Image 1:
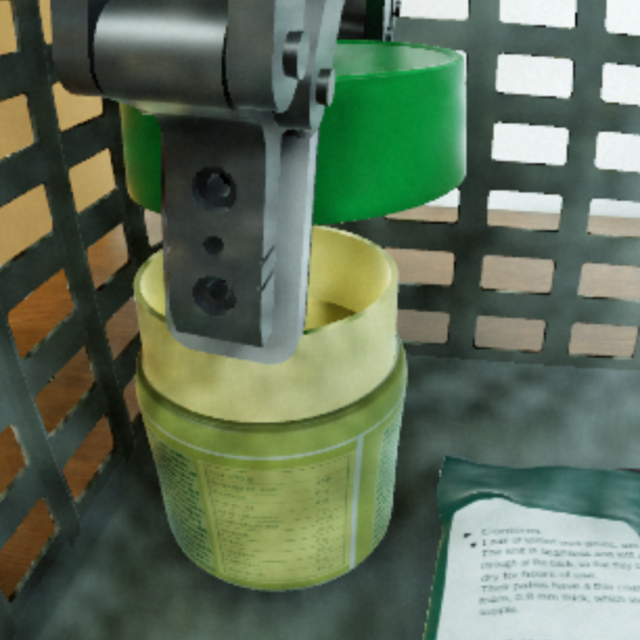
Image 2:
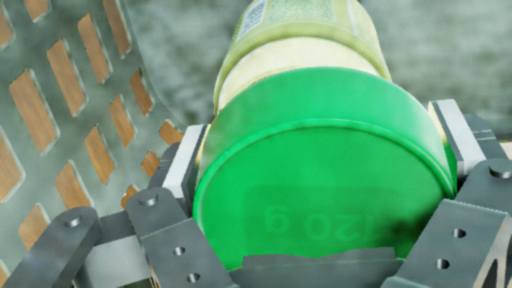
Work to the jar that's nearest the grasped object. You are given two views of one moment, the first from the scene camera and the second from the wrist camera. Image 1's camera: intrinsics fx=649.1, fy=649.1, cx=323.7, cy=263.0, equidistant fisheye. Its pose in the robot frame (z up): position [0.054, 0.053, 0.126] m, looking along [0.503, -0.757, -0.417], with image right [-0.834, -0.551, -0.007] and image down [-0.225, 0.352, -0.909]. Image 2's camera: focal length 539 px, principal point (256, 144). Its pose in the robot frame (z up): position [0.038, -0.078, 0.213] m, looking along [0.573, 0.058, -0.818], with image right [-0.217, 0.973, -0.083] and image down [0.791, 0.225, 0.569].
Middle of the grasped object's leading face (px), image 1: (296, 166)
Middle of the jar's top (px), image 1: (265, 270)
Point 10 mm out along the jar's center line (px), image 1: (263, 230)
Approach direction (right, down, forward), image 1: [0.01, 0.91, 0.42]
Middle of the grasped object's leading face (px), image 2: (320, 172)
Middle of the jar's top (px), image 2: (301, 146)
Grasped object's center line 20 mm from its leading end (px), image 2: (321, 221)
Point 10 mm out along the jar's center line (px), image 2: (301, 164)
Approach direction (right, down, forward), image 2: [0.08, -0.57, 0.82]
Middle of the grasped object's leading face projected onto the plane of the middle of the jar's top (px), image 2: (318, 121)
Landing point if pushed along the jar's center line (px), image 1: (299, 286)

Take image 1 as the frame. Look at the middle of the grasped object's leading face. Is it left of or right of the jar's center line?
Right

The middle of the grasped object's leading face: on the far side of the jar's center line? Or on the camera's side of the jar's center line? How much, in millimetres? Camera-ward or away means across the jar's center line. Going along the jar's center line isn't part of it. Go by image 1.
Camera's side, 9.2 mm

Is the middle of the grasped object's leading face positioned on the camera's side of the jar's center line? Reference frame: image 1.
Yes

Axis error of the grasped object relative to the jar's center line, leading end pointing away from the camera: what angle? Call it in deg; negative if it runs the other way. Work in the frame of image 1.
0

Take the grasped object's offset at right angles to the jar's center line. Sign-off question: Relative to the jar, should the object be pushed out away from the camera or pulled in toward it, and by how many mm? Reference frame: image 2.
Out away from the camera, 10.4 mm

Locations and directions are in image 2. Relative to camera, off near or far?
Near
